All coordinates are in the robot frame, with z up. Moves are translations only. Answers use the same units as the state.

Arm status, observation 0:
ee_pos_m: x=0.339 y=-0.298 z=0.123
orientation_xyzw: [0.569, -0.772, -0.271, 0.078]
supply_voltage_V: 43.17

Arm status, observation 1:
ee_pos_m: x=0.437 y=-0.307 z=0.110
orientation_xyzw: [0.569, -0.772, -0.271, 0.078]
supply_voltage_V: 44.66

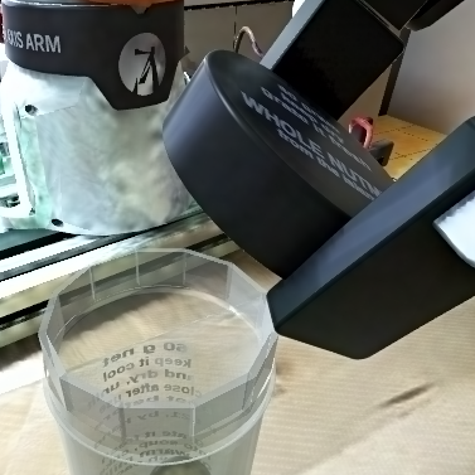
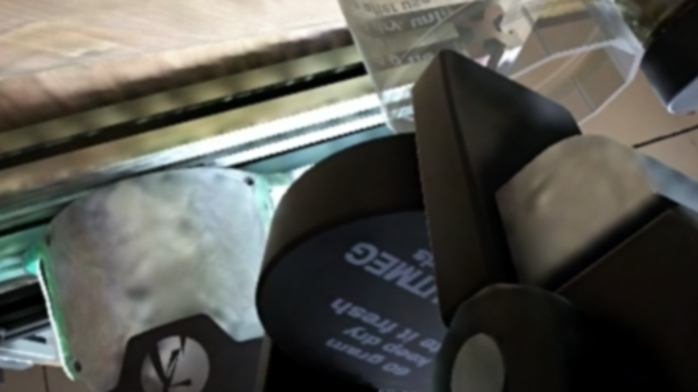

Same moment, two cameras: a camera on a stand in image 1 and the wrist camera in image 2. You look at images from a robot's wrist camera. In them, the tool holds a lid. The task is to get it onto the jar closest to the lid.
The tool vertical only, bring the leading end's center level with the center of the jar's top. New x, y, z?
x=0.437 y=-0.307 z=0.094
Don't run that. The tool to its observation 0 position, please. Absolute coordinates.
x=0.339 y=-0.298 z=0.123
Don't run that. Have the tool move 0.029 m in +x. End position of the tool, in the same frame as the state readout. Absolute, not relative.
x=0.466 y=-0.307 z=0.110
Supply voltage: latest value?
44.66 V
